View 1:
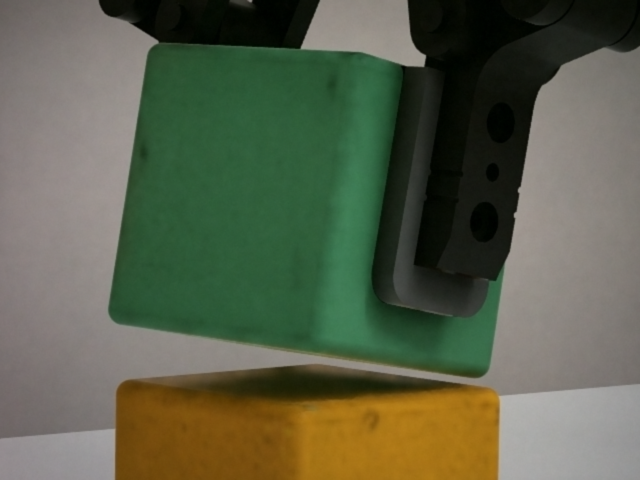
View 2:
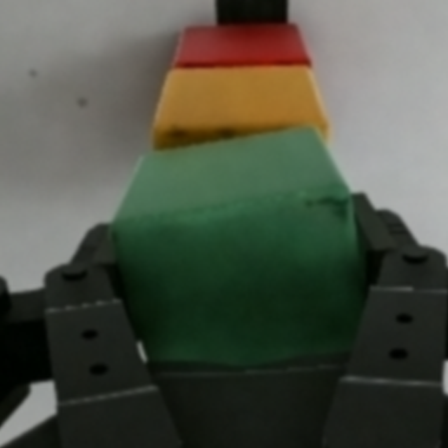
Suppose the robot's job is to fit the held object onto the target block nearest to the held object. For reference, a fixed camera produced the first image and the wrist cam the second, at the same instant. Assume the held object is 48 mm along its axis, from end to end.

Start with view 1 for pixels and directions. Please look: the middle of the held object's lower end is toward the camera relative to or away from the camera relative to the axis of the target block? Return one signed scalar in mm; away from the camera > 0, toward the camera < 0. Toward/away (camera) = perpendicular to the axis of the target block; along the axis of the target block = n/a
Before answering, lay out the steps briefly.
View 1: leading end at (298, 352), target block at (307, 383)
View 2: leading end at (243, 220), target block at (243, 203)
Let g be the gap along the axis, d the offset away from view 1's camera, and s the offset to the right in view 1
s ≈ -1.7 mm
In view 1 it looks 5.2 mm out along the axis: 0.99 g + 0.12 d = 5.2
In view 2 it looks -0.1 mm across the axis (right is positive): -0.74 d + 0.67 s = -0.1
Solving: g = 5.4 mm, d = -1.4 mm
=> -1.4
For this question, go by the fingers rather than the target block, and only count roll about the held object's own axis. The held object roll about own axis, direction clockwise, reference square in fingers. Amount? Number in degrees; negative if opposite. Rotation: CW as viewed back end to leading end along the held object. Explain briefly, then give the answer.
Across its leading end, its midline runs from (195, 337) to (408, 367)
Square in the fingers, that would run from (207, 339) to (396, 366)
So it's rolled about 7° counterclockwise
=> -7
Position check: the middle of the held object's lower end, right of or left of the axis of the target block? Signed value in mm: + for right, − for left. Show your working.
Leading end at (298, 352), target block at (307, 383)
Gap along the axis ≈ 5.4 mm
Pushed straight on, it lands at (297, 383)
Its miss has a component of 9.9 px left
Scale that way ≈ 5.96 px/mm
Offset = 9.9 / 5.96 = 1.7 mm
=> -1.7
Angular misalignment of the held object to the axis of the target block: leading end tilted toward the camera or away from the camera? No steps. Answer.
toward
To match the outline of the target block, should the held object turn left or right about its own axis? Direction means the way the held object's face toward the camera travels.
left
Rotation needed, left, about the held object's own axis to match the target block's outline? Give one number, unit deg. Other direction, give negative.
8
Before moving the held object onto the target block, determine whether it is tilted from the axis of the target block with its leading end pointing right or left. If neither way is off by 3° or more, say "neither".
left
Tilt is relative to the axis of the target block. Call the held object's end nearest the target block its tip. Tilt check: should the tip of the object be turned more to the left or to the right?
right
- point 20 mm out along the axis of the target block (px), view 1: (309, 264)
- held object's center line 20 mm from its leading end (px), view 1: (315, 234)
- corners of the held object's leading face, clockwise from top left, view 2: (139, 152), (317, 122), (339, 279), (177, 306)
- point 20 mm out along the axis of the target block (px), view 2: (244, 245)
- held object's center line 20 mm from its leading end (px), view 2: (245, 253)
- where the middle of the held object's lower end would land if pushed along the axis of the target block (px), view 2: (243, 210)
